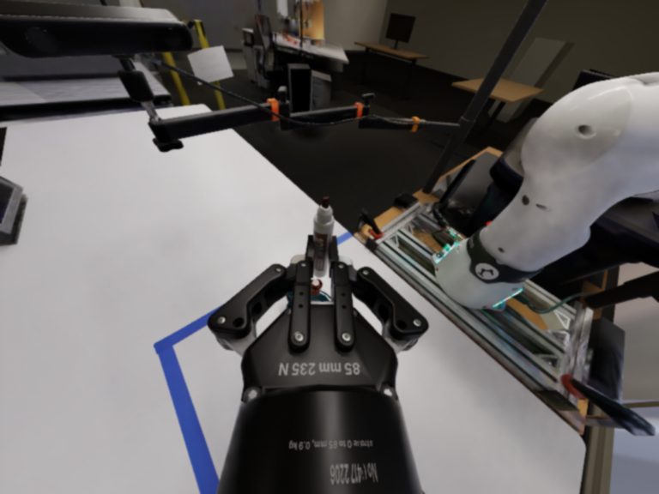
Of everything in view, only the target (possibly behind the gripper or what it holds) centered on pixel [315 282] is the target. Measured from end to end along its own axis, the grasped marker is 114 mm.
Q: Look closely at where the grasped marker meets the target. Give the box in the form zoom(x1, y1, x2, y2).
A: zoom(280, 230, 380, 330)
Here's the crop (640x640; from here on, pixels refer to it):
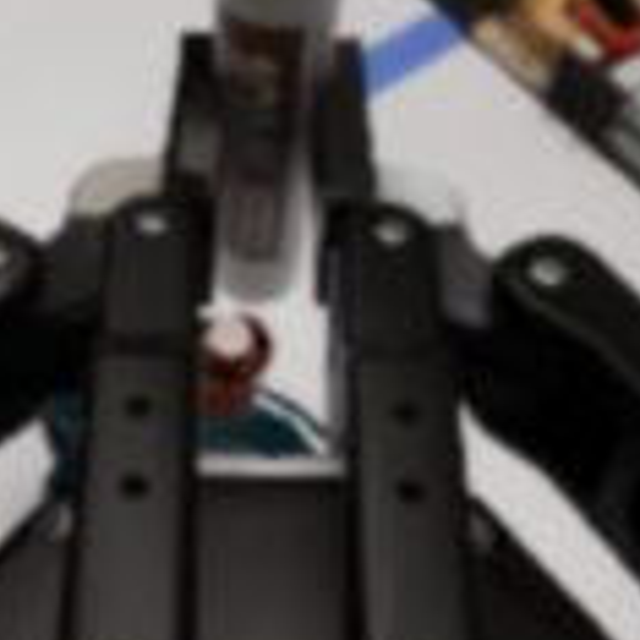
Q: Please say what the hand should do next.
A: Tilt the grasped marker's top 3.2 degrees away from the viewer, pivoting on its bottom. Move the grasped marker 0.3 cm to the left and 0.2 cm toward the viewer. Then slide it straight on.
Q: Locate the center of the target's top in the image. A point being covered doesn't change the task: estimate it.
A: [230, 336]
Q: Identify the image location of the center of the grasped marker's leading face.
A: [255, 263]
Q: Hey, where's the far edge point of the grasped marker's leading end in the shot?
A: [259, 222]
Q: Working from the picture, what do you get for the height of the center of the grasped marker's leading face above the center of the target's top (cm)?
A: 2.6 cm
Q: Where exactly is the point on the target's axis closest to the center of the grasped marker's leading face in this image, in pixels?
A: [236, 271]
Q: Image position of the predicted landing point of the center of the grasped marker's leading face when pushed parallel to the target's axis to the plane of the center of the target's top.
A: [248, 328]
